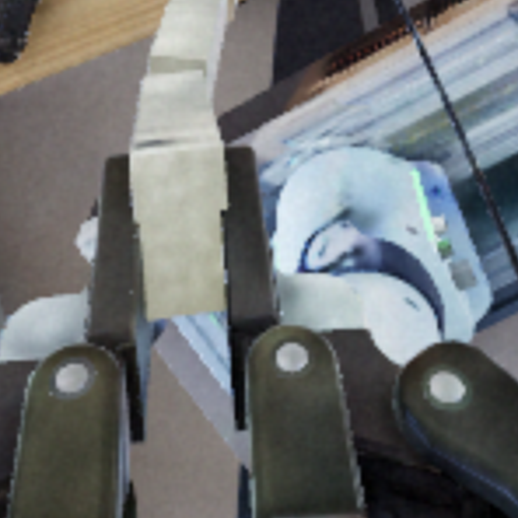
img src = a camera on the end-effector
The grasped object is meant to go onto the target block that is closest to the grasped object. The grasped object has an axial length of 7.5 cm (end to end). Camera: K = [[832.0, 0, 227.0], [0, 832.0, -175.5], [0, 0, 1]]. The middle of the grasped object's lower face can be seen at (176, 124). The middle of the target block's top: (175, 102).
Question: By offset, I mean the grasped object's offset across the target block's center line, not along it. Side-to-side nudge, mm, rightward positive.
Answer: -1.5 mm

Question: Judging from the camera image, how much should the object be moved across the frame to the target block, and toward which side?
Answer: 1.5 mm toward the left

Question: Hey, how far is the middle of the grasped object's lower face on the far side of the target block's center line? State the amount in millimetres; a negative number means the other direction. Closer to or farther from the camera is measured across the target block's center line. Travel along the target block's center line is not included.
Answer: 1.4

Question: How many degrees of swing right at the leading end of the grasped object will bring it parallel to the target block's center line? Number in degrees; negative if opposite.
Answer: 4

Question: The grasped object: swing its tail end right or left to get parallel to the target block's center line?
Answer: Left

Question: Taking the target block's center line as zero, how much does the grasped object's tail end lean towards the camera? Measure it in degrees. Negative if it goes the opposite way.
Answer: 20

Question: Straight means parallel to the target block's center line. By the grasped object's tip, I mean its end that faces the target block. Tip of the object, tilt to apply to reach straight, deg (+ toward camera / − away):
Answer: 20°

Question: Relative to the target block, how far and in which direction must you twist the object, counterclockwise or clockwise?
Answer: Twist it 8° clockwise.

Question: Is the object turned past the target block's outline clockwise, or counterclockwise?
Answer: counterclockwise

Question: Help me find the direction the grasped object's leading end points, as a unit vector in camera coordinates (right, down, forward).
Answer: [-0.08, 0.12, 0.99]

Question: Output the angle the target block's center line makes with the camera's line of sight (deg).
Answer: 31 degrees

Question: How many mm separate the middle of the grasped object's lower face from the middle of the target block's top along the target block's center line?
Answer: 7.3 mm

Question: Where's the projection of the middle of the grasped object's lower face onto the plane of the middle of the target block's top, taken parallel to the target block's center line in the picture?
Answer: (180, 108)

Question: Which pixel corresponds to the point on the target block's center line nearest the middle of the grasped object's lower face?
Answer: (171, 118)
